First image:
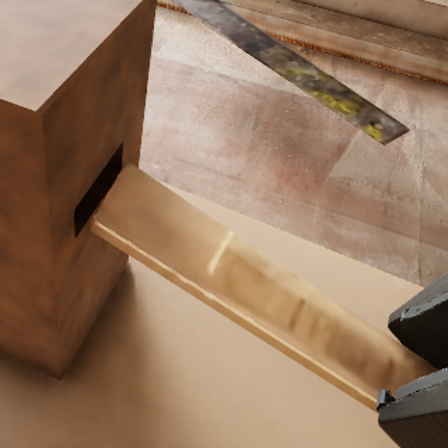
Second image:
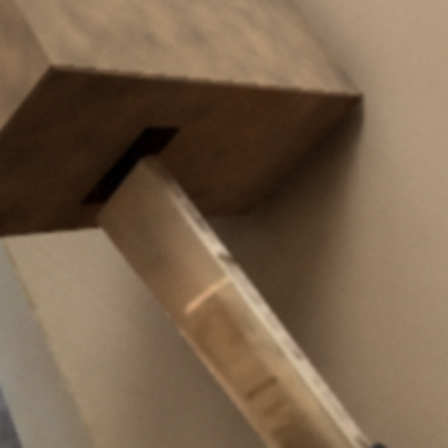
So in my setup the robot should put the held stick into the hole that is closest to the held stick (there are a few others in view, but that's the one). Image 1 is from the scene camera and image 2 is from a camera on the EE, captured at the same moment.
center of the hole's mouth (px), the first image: (100, 188)
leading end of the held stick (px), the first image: (105, 190)
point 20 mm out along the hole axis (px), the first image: (193, 224)
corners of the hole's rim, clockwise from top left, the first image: (123, 140), (121, 170), (74, 240), (74, 210)
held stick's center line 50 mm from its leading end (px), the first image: (327, 332)
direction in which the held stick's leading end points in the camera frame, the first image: [-0.84, -0.54, 0.04]
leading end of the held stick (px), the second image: (121, 181)
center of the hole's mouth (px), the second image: (130, 166)
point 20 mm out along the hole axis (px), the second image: (184, 258)
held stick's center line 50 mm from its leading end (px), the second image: (301, 413)
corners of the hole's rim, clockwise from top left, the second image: (147, 126), (182, 127), (115, 202), (78, 205)
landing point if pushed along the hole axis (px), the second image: (116, 172)
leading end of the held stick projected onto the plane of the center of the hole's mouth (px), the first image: (96, 187)

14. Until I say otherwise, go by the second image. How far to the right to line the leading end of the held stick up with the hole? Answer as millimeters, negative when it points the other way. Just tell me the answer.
2.6

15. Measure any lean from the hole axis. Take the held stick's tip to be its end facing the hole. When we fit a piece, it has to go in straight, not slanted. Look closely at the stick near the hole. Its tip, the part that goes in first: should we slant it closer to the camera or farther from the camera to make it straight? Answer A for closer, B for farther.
B

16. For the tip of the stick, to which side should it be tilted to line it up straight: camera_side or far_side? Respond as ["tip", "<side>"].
["tip", "far_side"]

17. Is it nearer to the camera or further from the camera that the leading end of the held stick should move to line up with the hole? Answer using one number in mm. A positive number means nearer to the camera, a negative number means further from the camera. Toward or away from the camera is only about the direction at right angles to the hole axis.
-0.5

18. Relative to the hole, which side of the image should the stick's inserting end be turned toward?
Right

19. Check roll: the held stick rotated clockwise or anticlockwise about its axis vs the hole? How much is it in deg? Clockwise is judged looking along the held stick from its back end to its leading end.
anticlockwise, 2 degrees
